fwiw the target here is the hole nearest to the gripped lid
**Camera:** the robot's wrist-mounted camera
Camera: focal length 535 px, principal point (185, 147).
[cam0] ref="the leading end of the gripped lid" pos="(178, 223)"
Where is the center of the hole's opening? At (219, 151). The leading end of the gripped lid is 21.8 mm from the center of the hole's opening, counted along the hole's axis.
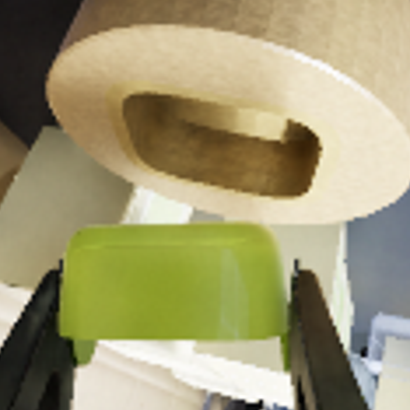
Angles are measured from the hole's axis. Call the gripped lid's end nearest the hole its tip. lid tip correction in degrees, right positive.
17
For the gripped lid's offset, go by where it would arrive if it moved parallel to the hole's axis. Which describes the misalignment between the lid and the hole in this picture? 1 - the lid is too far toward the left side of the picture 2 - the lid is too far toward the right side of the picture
1
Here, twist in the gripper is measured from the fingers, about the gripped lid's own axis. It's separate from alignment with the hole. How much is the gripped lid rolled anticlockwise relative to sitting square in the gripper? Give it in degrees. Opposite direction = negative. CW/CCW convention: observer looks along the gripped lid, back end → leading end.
+7
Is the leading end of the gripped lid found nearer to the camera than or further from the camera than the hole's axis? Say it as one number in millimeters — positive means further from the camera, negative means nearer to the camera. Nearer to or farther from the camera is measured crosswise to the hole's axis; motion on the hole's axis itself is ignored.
-4
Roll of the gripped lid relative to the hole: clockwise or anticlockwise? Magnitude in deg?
6° anticlockwise
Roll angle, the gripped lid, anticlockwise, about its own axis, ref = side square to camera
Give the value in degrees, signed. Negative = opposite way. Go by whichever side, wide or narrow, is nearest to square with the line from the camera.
+13
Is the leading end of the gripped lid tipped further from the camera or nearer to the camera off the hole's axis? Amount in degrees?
17° nearer
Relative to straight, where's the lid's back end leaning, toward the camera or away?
It's leaning away from the camera.
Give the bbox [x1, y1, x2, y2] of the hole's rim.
[122, 92, 321, 199]
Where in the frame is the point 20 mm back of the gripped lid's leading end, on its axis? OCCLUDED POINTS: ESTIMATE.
(180, 316)
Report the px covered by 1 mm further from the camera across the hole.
1.8
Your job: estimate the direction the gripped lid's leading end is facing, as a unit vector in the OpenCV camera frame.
[-0.02, -0.98, 0.17]
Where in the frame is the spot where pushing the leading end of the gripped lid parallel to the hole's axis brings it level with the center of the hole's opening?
(202, 140)
